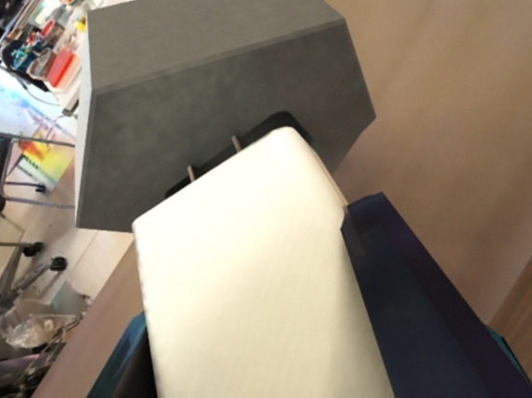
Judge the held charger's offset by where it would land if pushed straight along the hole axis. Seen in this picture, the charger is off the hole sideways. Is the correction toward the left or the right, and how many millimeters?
Toward the right, 4.3 mm
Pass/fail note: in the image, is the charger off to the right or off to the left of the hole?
Off to the left
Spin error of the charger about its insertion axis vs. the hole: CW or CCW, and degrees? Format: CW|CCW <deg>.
CW 2
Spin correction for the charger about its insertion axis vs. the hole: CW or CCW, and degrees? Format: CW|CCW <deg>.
CCW 2
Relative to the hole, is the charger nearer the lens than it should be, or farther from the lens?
Nearer
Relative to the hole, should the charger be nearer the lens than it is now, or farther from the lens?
Farther
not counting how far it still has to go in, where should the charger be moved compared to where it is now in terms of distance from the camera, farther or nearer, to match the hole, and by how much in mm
farther, 11.6 mm
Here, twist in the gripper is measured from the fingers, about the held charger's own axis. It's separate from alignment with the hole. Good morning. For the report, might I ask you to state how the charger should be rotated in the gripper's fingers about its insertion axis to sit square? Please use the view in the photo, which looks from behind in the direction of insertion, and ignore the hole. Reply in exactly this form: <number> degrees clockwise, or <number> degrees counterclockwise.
2 degrees counterclockwise
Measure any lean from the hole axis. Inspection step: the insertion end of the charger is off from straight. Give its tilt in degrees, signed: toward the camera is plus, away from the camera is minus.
3°
